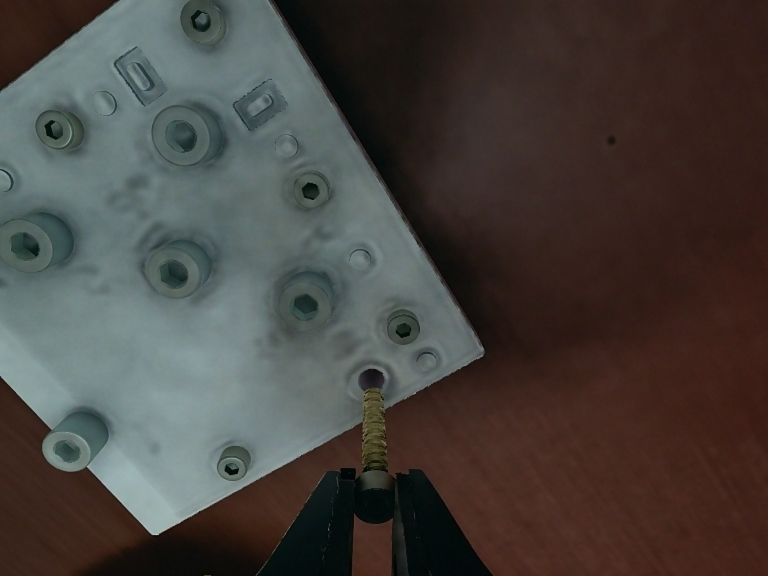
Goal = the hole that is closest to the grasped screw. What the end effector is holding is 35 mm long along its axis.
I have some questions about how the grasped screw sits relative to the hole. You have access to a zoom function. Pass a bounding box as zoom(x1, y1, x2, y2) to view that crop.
zoom(280, 310, 480, 510)
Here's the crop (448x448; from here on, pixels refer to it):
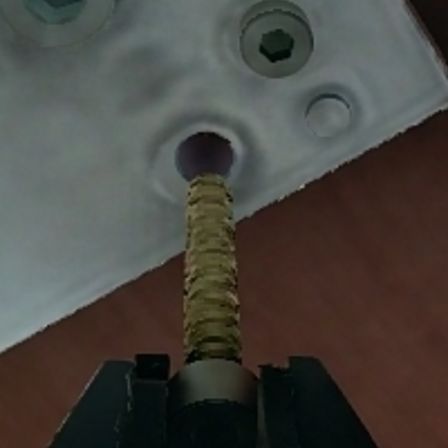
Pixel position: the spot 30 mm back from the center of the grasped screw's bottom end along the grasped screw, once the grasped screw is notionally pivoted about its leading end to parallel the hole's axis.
[205, 376]
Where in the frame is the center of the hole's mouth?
[205, 158]
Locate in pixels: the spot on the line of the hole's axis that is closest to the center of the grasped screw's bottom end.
[204, 214]
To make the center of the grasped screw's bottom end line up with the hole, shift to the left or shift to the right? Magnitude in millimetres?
left, 0.5 mm
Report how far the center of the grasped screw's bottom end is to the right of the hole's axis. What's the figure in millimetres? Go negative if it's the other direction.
0.5
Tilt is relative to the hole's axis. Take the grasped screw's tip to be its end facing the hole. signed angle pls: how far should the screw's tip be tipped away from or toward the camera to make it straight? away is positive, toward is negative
+4°
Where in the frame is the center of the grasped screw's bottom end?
[209, 188]
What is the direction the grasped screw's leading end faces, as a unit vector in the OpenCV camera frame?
[-0.03, -0.38, 0.93]
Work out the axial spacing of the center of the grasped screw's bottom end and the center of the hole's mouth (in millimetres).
12.3 mm
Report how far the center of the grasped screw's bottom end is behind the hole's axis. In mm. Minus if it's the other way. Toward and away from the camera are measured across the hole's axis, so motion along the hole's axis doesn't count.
-3.2
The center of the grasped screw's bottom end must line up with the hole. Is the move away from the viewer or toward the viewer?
away
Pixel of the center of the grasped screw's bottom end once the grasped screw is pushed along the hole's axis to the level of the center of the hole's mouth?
[210, 133]
